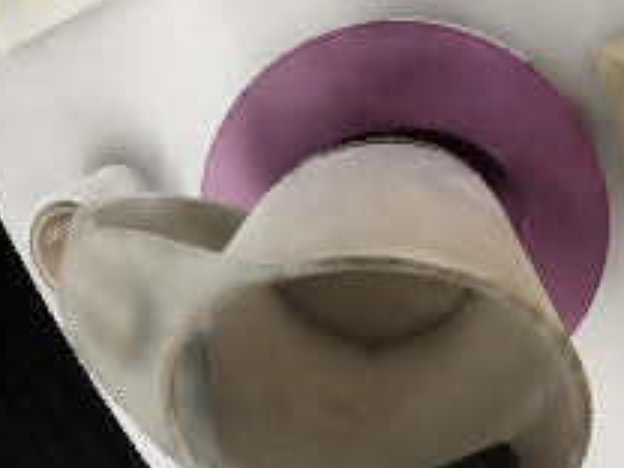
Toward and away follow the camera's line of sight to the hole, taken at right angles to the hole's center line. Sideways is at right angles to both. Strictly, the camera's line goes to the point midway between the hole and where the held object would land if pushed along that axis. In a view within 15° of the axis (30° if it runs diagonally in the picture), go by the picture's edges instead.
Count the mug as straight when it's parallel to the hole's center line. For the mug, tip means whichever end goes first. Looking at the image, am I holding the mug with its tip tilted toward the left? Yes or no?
Yes
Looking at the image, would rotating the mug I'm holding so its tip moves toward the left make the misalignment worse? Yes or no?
Yes
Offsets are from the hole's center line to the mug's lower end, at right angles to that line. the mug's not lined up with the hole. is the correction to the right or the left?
to the right
